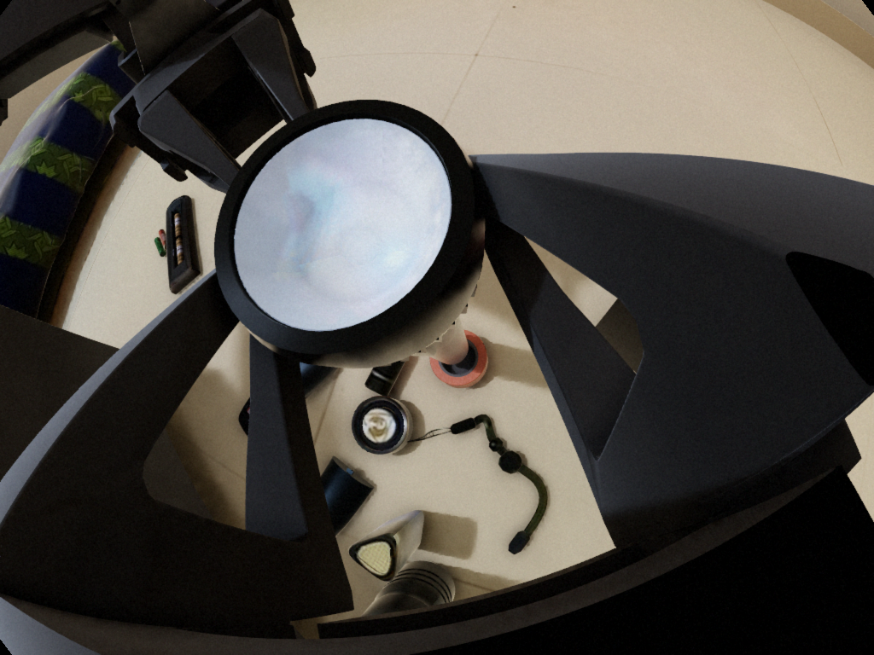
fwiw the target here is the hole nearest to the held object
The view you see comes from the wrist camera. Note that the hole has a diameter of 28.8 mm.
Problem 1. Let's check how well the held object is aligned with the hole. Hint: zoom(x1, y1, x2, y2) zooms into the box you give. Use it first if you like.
zoom(410, 300, 540, 430)
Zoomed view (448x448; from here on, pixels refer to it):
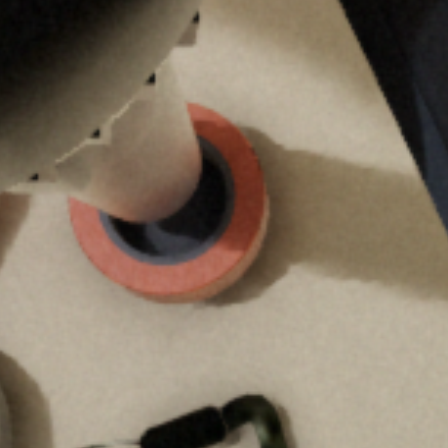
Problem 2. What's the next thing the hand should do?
Tilt the held object's top 4 deg left and 8 deg up in the image, pivoting on its lower end. Move the held object 5 mm right and 7 mm down in the image. Then guide it straight in.
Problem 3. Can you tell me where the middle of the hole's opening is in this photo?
[165, 195]
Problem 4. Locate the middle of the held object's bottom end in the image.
[142, 163]
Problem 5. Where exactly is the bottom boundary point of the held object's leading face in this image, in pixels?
[143, 223]
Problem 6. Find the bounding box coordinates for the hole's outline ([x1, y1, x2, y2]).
[105, 136, 226, 256]
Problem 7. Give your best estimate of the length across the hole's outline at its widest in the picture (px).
123 px
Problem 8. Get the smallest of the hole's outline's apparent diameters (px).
119 px
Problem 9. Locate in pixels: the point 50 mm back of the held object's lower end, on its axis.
[123, 141]
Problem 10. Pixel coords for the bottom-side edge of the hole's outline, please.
[166, 257]
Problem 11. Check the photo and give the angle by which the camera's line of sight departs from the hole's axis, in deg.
14 deg
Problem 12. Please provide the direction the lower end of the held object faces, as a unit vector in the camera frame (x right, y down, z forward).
[0.11, 0.14, 0.98]
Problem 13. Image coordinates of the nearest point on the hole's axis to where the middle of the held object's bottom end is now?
[163, 191]
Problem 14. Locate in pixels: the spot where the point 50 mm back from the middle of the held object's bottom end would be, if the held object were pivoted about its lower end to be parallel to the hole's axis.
[106, 105]
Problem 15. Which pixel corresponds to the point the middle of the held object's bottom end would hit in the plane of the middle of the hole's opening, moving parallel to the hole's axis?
[145, 168]
